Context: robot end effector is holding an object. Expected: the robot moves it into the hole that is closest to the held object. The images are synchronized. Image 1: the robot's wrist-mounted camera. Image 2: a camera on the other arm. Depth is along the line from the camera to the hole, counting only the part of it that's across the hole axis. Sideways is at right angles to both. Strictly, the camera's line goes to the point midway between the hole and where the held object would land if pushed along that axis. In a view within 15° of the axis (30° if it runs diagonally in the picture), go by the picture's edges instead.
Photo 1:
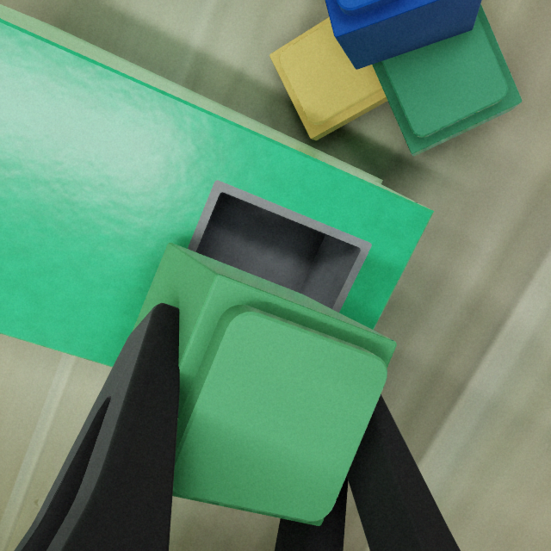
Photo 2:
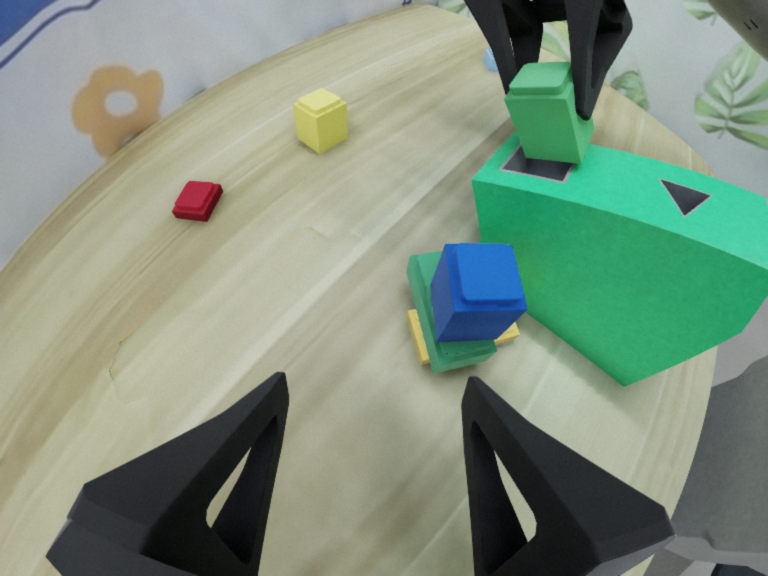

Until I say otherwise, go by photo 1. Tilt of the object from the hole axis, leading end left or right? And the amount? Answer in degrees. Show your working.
Leading end at (209, 339)
30 mm back along its center line: (255, 390)
If it were straight, that would be at (218, 418)
The difference has a component of 42.3 px right
At about 6.29 px/mm, that's 42.3 / 6.29 = 6.7 mm
Its tail end leans asin(6.7 / 30) = 13° that way, so its leading end points left
Answer: left, 13°
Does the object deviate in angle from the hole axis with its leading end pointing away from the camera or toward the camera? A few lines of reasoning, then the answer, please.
Leading end at (209, 339)
30 mm back along its center line: (255, 390)
If it were straight, that would be at (218, 418)
The difference has a component of 15.5 px toward the camera
At about 5.42 px/mm, that's 15.5 / 5.42 = 2.9 mm
Its tail end leans asin(2.9 / 30) = 6° that way, so its leading end points away from the camera
Answer: away
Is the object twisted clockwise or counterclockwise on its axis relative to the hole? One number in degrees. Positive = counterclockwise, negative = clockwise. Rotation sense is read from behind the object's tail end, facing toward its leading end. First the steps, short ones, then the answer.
Across its leading end, its midline runs from (181, 408) to (238, 268)
Matched to the hole, that would run from (184, 409) to (236, 267)
So it's rolled about 2° clockwise
Answer: -2
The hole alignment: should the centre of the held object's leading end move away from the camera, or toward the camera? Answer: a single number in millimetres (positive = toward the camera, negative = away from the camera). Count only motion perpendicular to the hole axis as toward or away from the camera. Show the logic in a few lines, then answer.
Photo 1: leading end at (209, 339), hole at (262, 290)
Photo 2: leading end at (561, 143), hole at (542, 159)
Let g be the gap along the axis, d the offset away from photo 1's camera, and s the offset to the right in photo 1
s ≈ -13.3 mm
In photo 1 it looks 5.5 mm out along the axis: 0.37 g + 0.92 d + 0.14 s = 5.5
In photo 2 it looks 8.9 mm out along the axis: 0.87 g + 0.48 d - 0.13 s = 8.9
Solving: g = 4.9 mm, d = 6.0 mm
Answer: 6.0
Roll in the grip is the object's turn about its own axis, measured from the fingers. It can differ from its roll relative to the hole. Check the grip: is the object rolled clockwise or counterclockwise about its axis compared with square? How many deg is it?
0°
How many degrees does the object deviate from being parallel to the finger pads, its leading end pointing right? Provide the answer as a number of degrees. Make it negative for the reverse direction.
1
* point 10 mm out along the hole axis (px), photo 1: (269, 307)
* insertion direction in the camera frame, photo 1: [-0.16, -0.32, 0.94]
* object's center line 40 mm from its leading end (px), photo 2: (542, 79)
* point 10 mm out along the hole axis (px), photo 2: (541, 142)
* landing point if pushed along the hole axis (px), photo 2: (561, 151)
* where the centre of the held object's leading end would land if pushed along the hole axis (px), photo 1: (208, 329)
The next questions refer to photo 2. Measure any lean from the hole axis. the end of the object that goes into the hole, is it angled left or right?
right
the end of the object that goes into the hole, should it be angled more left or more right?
left
